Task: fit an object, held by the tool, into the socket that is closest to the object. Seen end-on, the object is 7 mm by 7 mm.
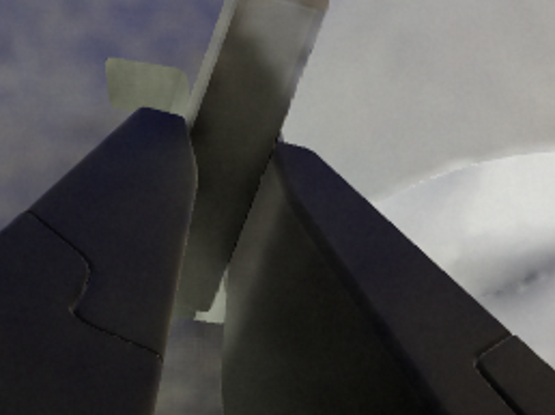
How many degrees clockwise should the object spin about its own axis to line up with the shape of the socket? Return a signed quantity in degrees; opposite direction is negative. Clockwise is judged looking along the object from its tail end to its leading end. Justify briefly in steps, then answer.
Across its leading end, its midline runs from (134, 265) to (213, 287)
Matched to the socket, that would run from (134, 270) to (213, 282)
So it's rolled about 11° clockwise
Final answer: -11
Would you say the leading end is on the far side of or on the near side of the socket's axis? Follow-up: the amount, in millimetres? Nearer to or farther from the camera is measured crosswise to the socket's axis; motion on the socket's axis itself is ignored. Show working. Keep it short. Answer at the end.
Leading end at (174, 276), socket at (177, 283)
Gap along the axis ≈ 3.8 mm
Pushed straight in, it lands at (162, 309)
Its miss has a component of 30.4 px to the near side
Scale that way ≈ 7.54 px/mm
Offset = 30.4 / 7.54 = 4.0 mm
Final answer: 4.0 mm to the near side
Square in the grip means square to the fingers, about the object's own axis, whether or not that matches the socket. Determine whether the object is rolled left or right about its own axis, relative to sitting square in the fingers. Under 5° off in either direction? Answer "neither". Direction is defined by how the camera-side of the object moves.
neither
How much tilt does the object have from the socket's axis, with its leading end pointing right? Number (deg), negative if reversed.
-1
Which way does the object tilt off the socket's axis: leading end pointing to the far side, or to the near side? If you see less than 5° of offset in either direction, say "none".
none
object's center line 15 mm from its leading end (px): (223, 144)
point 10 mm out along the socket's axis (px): (208, 193)
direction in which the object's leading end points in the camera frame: [-0.26, 0.84, 0.48]
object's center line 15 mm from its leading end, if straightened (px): (222, 136)
